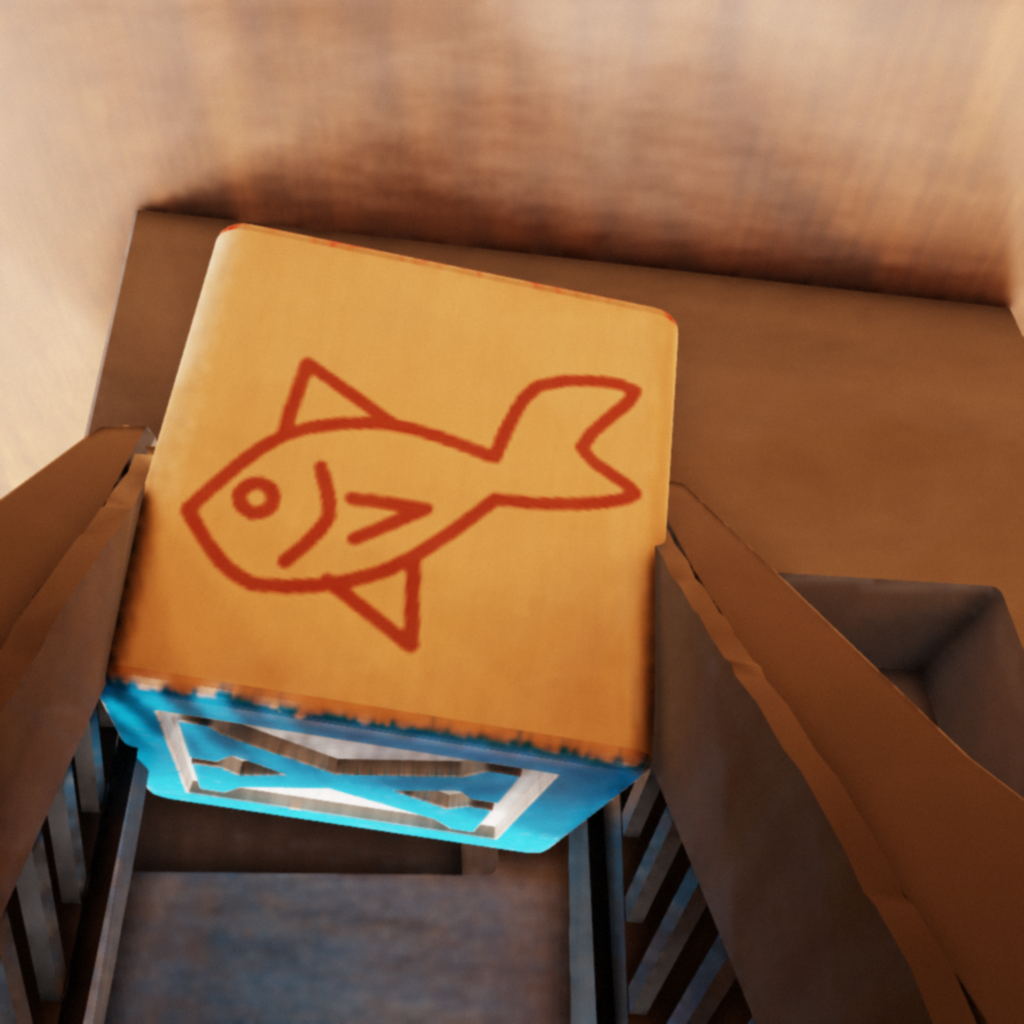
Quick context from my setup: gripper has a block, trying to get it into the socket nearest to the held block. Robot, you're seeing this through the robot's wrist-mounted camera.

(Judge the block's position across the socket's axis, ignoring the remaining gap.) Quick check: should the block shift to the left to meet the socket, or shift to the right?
It should shift to the left.

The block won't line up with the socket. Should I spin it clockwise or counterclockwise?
Spin it 8° counterclockwise.

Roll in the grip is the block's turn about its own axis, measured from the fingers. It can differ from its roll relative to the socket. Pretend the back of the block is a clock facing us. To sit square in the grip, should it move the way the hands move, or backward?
It should move backward, 6°.

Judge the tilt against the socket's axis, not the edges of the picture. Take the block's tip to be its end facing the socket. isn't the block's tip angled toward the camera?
no
